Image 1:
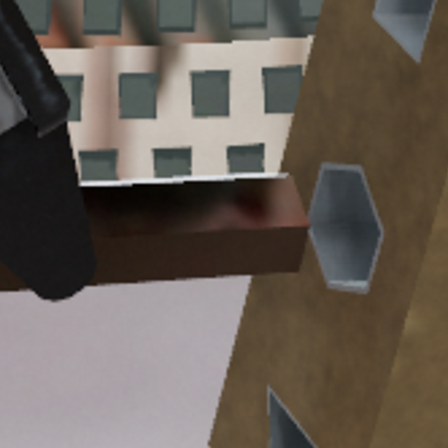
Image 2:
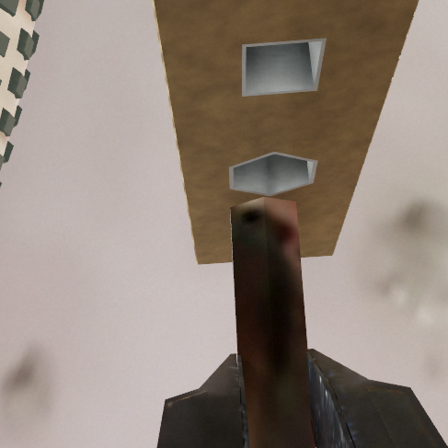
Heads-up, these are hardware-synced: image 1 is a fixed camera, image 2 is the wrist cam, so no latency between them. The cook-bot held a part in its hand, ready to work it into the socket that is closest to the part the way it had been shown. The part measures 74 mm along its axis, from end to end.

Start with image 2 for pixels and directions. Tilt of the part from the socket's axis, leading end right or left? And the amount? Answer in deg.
left, 1 degree

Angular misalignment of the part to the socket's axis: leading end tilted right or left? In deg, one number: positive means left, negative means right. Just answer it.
+1

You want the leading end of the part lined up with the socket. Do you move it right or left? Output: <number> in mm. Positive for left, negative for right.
-2.7

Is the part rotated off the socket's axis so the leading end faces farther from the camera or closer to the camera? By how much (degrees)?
closer, 2 degrees

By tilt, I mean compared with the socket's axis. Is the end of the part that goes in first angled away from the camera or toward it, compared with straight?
toward
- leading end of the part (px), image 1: (281, 221)
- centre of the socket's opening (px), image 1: (344, 227)
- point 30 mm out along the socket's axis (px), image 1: (139, 235)
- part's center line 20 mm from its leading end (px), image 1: (144, 233)
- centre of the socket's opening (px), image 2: (272, 175)
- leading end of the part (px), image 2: (262, 211)
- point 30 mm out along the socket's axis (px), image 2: (284, 310)
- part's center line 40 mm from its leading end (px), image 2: (281, 402)
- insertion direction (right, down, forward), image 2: [-0.05, -0.95, 0.29]
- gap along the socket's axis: 8.0 mm
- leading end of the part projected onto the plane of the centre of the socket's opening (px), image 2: (259, 177)
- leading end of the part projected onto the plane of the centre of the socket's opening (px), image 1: (334, 219)

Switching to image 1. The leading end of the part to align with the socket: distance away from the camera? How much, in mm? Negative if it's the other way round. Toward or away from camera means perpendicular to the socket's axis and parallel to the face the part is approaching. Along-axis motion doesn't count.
-2.5

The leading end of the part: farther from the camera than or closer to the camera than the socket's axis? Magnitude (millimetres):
farther, 2.5 mm
